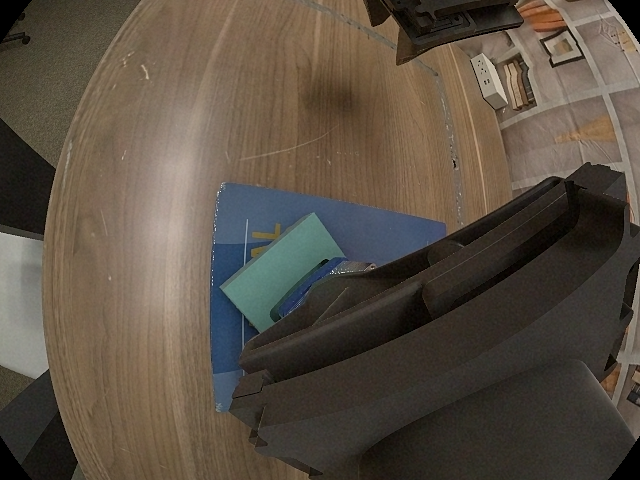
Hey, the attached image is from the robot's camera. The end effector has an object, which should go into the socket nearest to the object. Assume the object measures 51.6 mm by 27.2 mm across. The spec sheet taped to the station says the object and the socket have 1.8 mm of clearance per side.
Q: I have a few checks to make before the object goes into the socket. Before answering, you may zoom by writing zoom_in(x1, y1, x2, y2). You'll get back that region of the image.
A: zoom_in(220, 210, 380, 370)
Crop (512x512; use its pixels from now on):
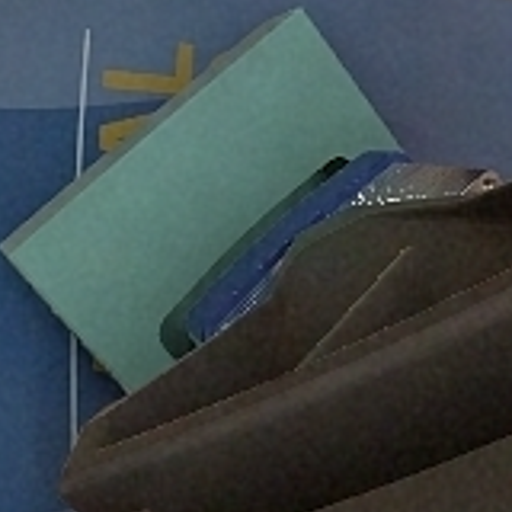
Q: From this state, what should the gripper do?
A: Swing the object's tail end 4.0 degrees up in the image, pivoting on its leading end. Shift the object 3 mm down in the image. Then push it straight in.
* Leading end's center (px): [311, 274]
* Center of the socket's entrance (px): [292, 287]
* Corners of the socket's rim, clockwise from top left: [145, 327], [339, 143], [417, 250], [243, 433]
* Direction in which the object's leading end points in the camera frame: [-0.45, 0.02, 0.89]
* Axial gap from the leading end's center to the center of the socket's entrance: 9 mm
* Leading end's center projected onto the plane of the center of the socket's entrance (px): [291, 269]
